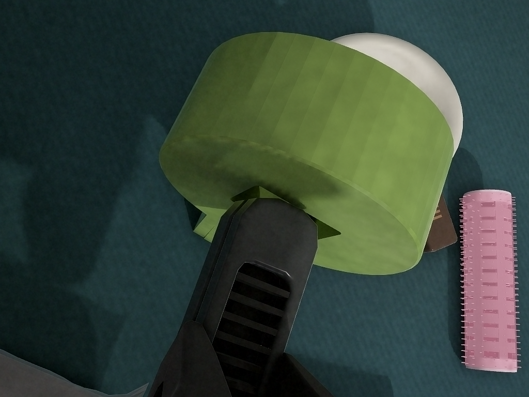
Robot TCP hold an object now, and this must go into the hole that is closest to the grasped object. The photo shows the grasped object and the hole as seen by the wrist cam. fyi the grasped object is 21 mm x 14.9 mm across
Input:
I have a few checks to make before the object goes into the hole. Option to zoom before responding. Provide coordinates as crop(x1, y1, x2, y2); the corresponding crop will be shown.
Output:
crop(120, 70, 440, 390)
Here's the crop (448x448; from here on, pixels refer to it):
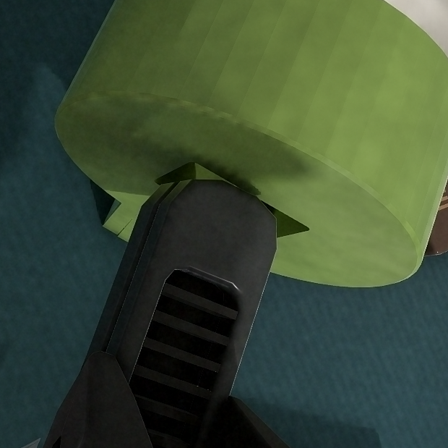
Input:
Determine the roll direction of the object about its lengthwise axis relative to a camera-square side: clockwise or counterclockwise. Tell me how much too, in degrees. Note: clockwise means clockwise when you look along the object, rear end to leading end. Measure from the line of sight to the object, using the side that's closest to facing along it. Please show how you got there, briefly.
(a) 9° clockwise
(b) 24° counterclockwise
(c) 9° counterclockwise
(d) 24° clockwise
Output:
Across its leading end, its midline runs from (186, 173) to (254, 205)
Square to the camera, that would run from (182, 176) to (259, 203)
So it's rolled about 24° clockwise
Answer: d
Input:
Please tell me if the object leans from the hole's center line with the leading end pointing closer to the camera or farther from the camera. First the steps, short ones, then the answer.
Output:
Leading end at (221, 189)
30 mm back along its center line: (163, 356)
If it were straight, that would be at (153, 350)
The difference has a component of 2.7 px farther from the camera
At about 0.78 px/mm, that's 2.7 / 0.78 = 3.5 mm
Its rear end leans asin(3.5 / 30) = 7° that way, so its leading end points closer to the camera
Answer: closer
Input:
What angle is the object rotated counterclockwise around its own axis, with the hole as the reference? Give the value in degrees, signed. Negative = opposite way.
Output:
-4
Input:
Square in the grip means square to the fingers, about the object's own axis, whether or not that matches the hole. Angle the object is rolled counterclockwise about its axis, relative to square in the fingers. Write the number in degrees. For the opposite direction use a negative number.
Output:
-5
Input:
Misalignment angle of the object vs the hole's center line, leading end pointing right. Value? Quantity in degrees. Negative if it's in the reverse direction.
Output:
-4
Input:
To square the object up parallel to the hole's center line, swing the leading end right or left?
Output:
right
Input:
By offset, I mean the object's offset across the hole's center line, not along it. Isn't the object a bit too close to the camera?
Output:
Yes
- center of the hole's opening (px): (229, 204)
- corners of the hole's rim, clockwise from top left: (152, 181), (192, 160), (312, 229), (260, 241)
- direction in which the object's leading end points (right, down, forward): [0.33, -0.92, 0.23]
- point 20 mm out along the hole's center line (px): (189, 300)
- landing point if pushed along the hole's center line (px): (226, 178)
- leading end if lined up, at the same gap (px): (224, 215)
